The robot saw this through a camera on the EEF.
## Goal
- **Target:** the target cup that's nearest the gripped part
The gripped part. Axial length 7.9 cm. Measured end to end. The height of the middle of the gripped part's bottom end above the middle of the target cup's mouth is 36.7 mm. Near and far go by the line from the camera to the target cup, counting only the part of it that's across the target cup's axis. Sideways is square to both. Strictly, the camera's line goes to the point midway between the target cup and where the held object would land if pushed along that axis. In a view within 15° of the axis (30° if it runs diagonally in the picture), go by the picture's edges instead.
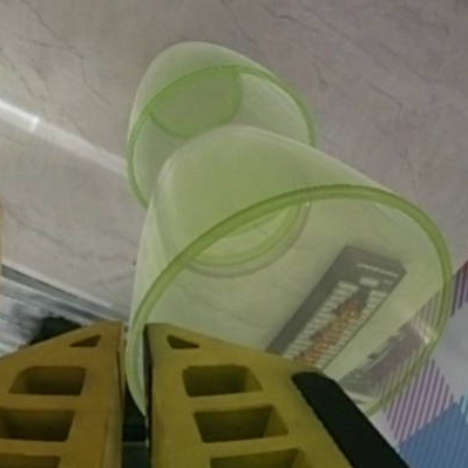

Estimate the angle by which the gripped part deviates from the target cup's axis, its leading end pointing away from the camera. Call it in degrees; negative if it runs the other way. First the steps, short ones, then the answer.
Leading end at [229, 197]
50 mm back along its center line: [268, 277]
If it were straight, that would be at [266, 299]
The difference has a component of 18.6 px closer to the camera
At about 2.58 px/mm, that's 18.6 / 2.58 = 7.2 mm
Its rear end leans asin(7.2 / 50) = 8° that way, so its leading end points farther from the camera
So: 8
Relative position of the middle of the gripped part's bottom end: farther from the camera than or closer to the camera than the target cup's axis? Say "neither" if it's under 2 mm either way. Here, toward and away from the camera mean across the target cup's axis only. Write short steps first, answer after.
Leading end at [229, 197], target cup at [224, 161]
Gap along the axis ≈ 36.7 mm
Pushed straight in, it lands at [210, 150]
Its miss has a component of 16.1 px closer to the camera
Scale that way ≈ 2.07 px/mm
Offset = 16.1 / 2.07 = 7.8 mm
So: Closer
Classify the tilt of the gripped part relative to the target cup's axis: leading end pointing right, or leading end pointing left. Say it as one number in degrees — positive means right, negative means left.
-3
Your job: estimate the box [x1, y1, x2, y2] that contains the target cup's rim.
[132, 72, 310, 235]
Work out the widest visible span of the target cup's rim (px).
181
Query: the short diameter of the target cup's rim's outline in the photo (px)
157
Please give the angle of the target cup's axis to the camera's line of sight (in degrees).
31
